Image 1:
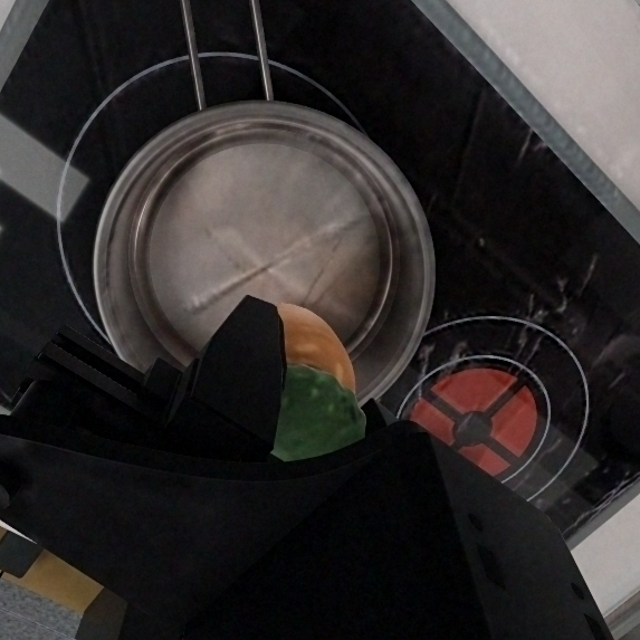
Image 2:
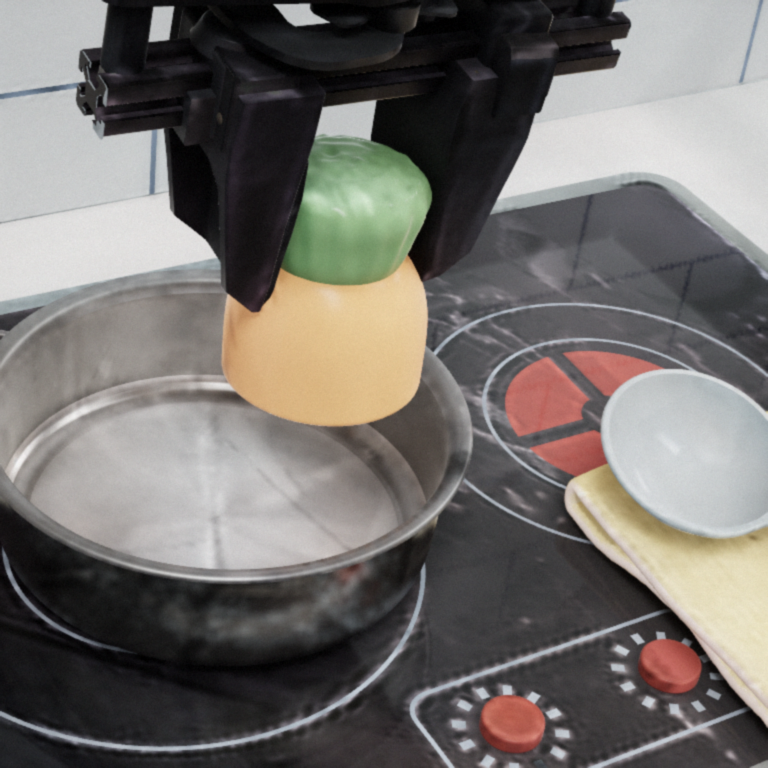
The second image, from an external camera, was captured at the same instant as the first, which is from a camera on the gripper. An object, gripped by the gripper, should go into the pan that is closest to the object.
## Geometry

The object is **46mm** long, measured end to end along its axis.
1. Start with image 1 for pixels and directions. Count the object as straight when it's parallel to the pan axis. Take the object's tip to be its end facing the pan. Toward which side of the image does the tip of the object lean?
Left
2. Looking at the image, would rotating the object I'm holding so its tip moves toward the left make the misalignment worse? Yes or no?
Yes
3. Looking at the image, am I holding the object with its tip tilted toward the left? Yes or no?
Yes
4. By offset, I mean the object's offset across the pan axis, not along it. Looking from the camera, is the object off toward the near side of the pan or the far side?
Far side
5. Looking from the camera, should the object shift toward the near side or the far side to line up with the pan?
Near side
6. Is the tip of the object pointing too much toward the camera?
No
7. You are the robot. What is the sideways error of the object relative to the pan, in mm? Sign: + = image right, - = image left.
+3 mm
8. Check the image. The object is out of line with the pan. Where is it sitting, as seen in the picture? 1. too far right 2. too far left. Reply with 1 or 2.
1
